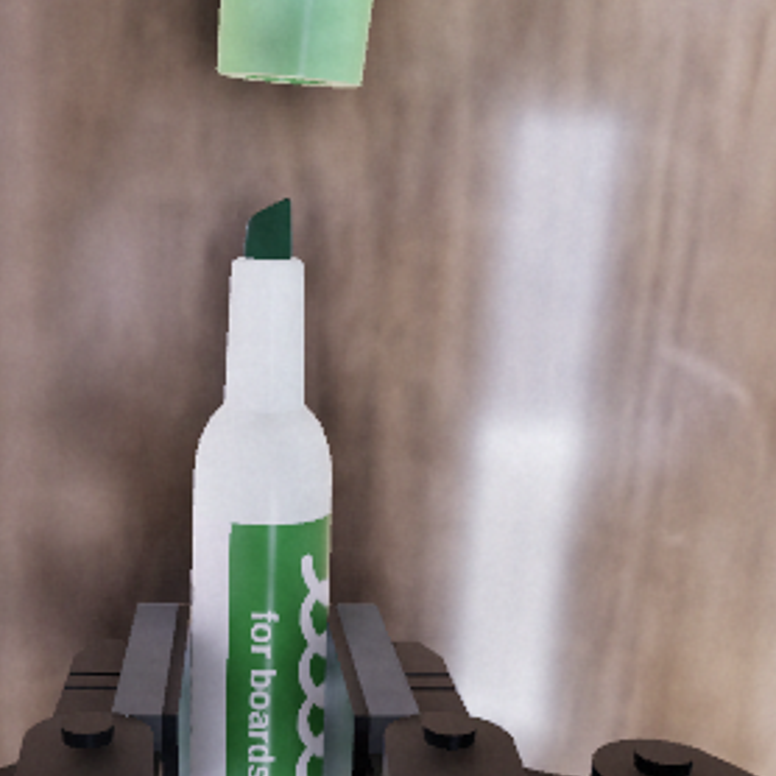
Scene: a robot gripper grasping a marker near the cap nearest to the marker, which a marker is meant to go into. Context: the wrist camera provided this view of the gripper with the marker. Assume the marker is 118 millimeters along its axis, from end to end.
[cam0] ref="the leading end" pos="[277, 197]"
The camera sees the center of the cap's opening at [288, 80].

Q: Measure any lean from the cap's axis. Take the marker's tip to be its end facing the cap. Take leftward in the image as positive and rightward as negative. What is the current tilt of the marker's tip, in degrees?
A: 4°
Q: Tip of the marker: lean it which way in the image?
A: Right
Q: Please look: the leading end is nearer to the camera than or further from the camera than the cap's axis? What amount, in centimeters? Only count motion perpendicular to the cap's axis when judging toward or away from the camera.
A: Hard to tell from this view: somewhere between 2.10 cm nearer and 0.40 cm further. I'd look again from closer, or from another side.
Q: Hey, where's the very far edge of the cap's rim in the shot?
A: [288, 82]
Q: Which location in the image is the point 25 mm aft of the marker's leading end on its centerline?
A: [271, 422]
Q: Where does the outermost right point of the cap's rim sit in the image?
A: [333, 84]
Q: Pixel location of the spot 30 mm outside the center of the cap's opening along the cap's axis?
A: [263, 355]
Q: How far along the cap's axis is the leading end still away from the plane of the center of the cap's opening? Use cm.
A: 1.22 cm
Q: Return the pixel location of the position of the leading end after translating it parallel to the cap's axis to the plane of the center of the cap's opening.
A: [287, 78]
